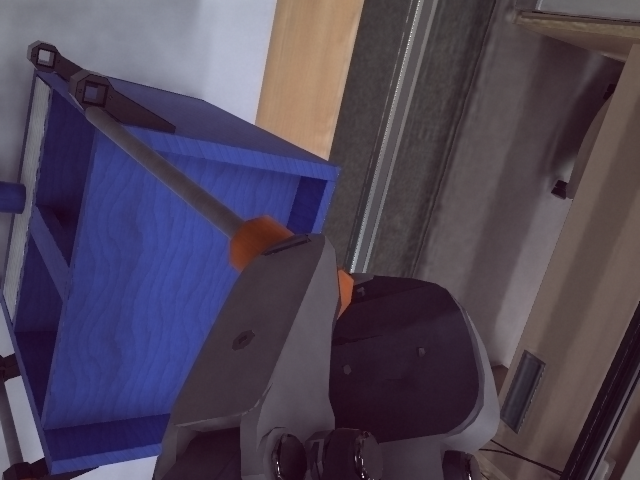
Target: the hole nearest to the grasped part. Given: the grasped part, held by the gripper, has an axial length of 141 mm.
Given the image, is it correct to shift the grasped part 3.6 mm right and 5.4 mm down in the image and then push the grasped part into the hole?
Not yet. That move goes the wrong way. Tilt the grasped part's rear end 5.3° left and 5.4° up in the image, pivoting on its leading end. Shift the grasped part 3.6 mm right and 5.4 mm up in the image. Then push it straight in.
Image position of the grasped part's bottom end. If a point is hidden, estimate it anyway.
(89, 111)
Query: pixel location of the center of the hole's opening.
(95, 94)
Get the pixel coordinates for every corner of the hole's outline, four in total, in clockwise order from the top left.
(86, 81), (107, 86), (103, 106), (82, 101)
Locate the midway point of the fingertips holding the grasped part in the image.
(309, 241)
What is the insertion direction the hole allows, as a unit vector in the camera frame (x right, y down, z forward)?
[-0.56, -0.38, 0.74]
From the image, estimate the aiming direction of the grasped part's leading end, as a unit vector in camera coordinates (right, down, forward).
[-0.63, -0.44, 0.64]
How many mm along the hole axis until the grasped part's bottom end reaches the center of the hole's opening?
2.4 mm
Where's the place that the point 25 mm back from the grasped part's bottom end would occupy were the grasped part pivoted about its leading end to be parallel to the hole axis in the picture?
(107, 126)
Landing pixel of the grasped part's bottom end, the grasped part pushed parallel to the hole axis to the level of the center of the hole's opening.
(88, 109)
